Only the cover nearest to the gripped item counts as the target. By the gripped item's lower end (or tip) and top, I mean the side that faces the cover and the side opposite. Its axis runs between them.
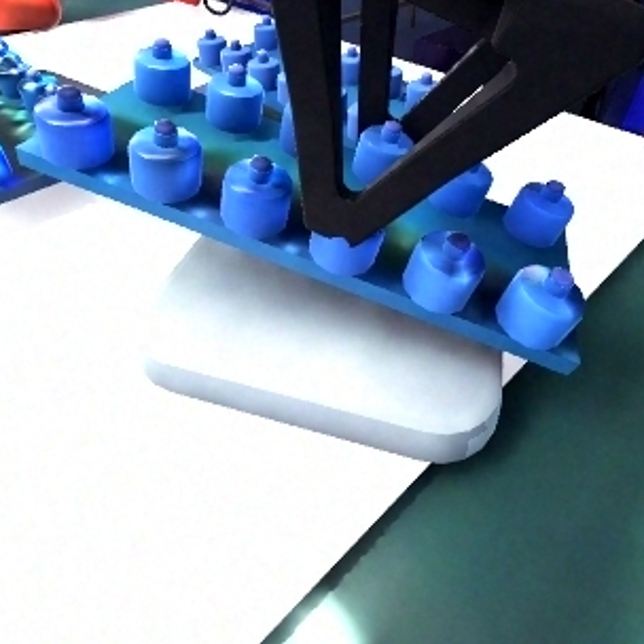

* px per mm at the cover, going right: 2.7
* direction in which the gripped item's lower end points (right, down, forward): [-0.22, 0.71, 0.67]
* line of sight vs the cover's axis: 47.8°
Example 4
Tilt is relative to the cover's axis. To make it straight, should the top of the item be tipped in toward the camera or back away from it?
It should be tipped 3.5 degrees back away from the camera.
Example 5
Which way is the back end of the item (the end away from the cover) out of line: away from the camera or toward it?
Toward it
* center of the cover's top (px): (343, 259)
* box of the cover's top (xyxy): [105, 158, 509, 451]
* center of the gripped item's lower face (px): (318, 205)
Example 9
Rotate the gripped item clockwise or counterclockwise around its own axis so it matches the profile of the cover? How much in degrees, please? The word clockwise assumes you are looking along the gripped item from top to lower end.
counterclockwise, 0.7°
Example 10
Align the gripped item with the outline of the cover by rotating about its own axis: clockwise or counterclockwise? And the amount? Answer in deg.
counterclockwise, 0.7°
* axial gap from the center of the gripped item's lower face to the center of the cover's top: 24 mm
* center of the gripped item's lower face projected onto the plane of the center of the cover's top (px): (320, 260)
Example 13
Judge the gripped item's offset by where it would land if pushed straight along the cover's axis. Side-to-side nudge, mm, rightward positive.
8 mm
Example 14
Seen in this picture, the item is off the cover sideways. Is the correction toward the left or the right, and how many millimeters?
Toward the right, 8 mm
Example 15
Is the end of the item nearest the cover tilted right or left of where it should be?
left
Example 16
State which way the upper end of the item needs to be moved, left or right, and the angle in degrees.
Left, 12.2 degrees
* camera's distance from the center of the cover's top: 17.5 cm
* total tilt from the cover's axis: 12.7°
